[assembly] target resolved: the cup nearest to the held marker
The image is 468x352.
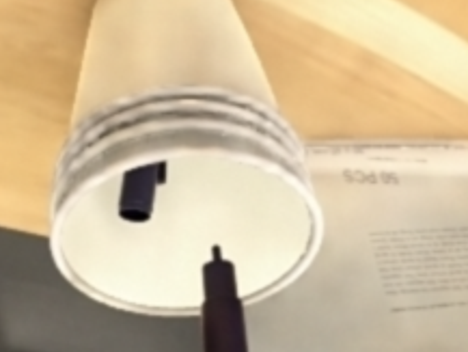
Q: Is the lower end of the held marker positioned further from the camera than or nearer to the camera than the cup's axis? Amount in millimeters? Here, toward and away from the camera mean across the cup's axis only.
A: nearer, 4.1 mm

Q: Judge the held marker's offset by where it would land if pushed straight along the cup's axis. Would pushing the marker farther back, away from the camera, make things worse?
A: No

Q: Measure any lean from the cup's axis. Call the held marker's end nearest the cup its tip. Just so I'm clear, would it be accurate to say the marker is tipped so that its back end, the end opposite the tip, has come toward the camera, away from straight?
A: No

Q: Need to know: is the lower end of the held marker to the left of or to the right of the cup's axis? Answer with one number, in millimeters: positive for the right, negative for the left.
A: 8.0

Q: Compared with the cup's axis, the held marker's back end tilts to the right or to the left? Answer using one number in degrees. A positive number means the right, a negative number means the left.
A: -1

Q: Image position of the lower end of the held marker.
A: (215, 245)

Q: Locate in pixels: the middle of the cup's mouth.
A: (187, 247)

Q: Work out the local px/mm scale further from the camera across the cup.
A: 2.1

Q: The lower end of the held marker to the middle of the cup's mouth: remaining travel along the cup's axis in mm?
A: 3.4 mm

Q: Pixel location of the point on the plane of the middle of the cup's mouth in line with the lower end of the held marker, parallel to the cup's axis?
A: (214, 235)
